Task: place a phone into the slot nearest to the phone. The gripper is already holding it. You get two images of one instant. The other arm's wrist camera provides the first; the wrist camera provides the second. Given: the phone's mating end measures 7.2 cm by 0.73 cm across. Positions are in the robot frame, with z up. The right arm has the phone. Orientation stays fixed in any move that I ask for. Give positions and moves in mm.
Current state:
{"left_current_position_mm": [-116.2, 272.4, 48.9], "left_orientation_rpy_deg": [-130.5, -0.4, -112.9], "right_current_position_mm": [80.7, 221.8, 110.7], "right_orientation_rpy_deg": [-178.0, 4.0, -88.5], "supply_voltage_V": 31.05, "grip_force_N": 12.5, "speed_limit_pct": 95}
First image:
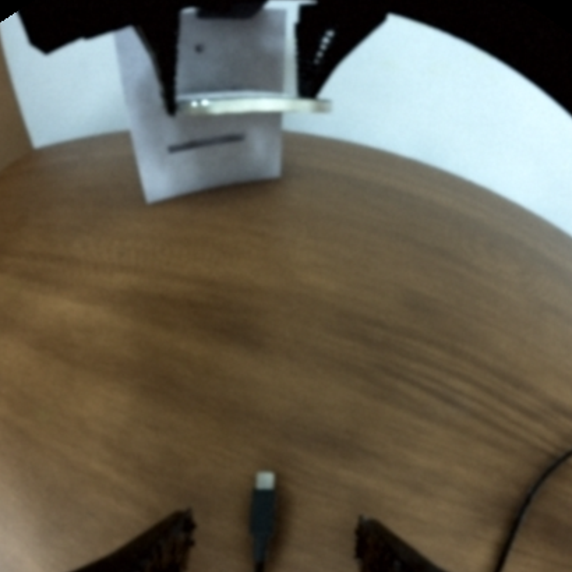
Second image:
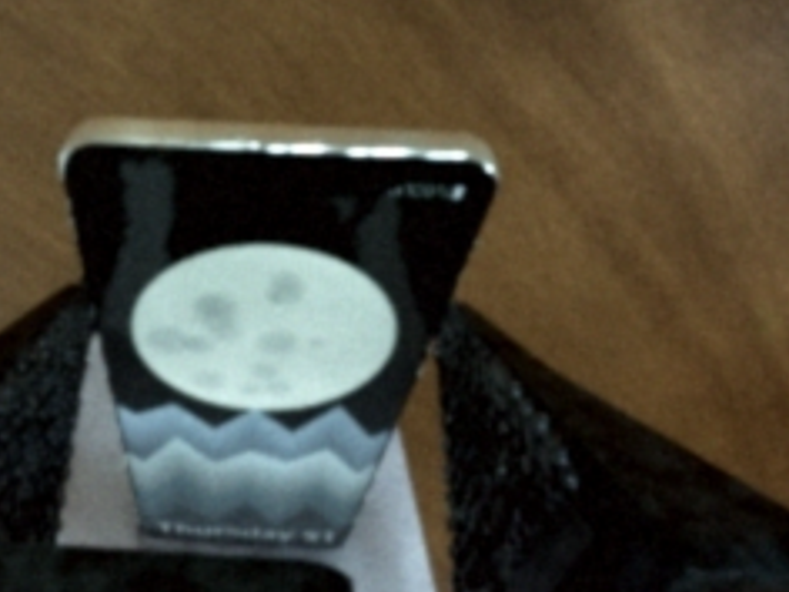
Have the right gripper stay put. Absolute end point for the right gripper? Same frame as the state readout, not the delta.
[80.7, 221.8, 110.7]
